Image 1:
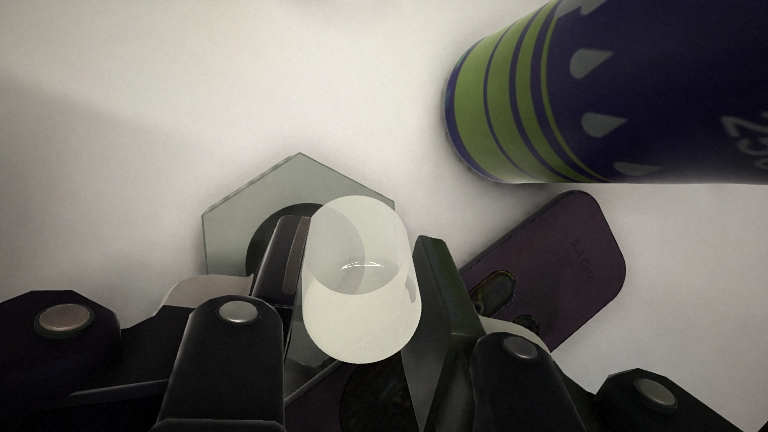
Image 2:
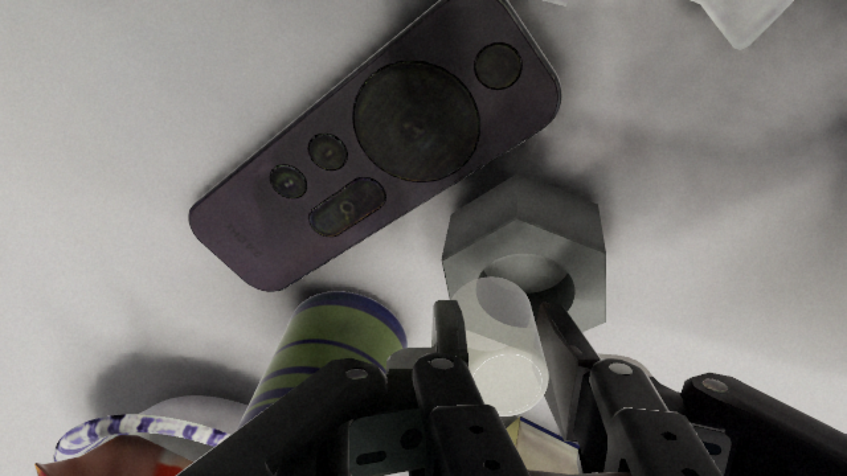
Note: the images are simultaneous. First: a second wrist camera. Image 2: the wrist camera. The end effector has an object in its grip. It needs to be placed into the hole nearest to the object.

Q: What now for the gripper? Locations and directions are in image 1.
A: Tilt the object's back end 12.0° right and 12.4° toward the top of the picture, pivoting on its leading end. Move the object 11.1 mm left and 4.5 mm toward the bottom of the picture. Then push it straight in.
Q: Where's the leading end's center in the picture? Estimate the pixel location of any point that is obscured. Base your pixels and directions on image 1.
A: (355, 246)
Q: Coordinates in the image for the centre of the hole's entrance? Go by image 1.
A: (307, 262)
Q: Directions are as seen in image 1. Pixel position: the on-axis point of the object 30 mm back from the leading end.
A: (361, 299)
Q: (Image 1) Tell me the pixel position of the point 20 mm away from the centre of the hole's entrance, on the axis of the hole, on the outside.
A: (322, 277)
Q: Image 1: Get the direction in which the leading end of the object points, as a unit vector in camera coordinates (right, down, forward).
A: [-0.10, -0.28, 0.95]
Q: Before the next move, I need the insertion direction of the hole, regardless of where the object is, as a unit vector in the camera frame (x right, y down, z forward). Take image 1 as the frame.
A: [-0.31, -0.07, 0.95]
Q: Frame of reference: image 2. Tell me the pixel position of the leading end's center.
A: (488, 314)
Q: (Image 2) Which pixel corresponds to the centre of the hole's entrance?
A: (524, 292)
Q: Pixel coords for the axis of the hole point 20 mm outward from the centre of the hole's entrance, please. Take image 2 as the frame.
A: (523, 338)
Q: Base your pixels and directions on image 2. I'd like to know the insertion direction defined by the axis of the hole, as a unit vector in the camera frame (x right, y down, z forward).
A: [0.16, -0.58, 0.80]
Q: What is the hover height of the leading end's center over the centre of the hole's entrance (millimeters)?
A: 5.7 mm
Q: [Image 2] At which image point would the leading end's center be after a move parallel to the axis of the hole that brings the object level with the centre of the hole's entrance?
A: (489, 302)
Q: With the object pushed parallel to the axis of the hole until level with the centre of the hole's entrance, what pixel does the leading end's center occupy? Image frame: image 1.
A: (349, 243)
